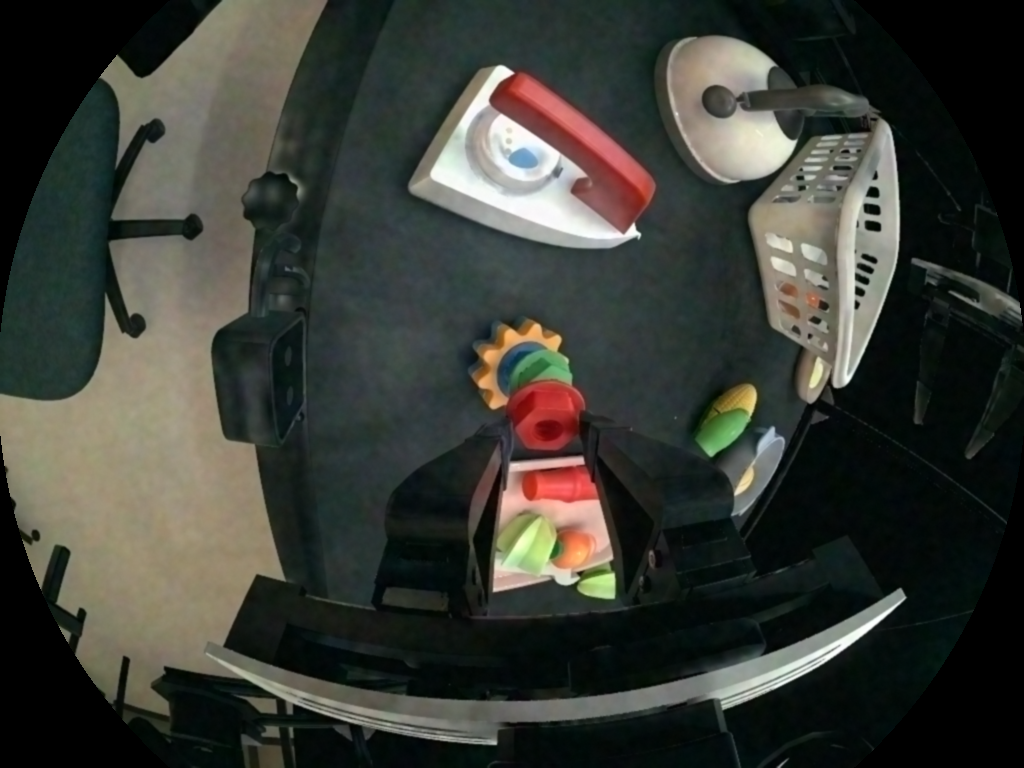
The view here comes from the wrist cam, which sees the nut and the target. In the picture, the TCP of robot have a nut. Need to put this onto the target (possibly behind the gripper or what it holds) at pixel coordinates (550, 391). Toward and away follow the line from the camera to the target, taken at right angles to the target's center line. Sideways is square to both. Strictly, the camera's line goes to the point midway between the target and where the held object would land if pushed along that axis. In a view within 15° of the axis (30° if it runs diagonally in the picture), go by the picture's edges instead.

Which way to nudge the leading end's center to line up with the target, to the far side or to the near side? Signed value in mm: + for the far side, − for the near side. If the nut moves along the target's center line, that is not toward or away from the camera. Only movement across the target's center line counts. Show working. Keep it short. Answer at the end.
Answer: Leading end at (545, 409), target at (550, 391)
Gap along the axis ≈ 14.7 mm
Pushed straight on, it lands at (530, 395)
Its miss has a component of 12.3 px to the near side
Scale that way ≈ 1.66 px/mm
Offset = 12.3 / 1.66 = 7.4 mm
Answer: 7.4
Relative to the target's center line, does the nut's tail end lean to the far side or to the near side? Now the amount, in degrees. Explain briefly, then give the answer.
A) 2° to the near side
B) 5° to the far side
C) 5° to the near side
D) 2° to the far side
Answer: Leading end at (545, 409)
10 mm back along its center line: (546, 426)
If it were straight, that would be at (556, 420)
The difference has a component of 1.6 px to the near side
At about 1.77 px/mm, that's 1.6 / 1.77 = 0.9 mm
Its tail end leans asin(0.9 / 10) = 5° that way, so its leading end points to the far side
Answer: C
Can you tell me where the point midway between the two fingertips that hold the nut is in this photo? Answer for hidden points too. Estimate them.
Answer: (544, 418)
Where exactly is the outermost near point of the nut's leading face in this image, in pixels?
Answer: (520, 386)
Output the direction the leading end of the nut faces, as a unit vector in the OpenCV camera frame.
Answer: [-0.01, -0.63, 0.78]
